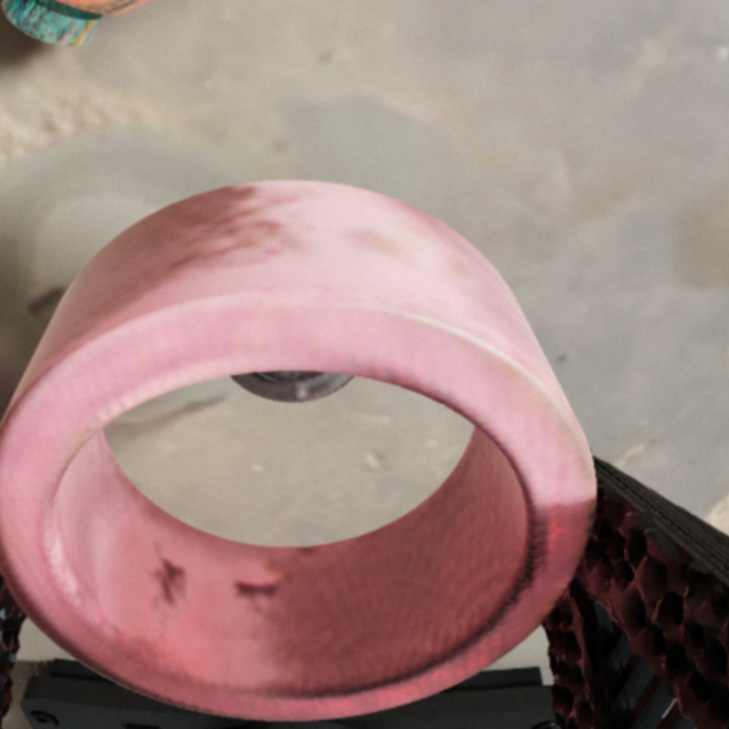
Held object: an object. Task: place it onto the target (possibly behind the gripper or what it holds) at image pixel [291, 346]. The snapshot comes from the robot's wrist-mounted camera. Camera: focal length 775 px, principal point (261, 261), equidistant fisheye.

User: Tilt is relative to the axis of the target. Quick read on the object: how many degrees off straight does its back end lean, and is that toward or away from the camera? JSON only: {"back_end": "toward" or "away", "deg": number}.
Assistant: {"back_end": "toward", "deg": 4.3}
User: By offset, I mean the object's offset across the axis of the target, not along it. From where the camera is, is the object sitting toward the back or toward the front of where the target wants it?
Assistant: front
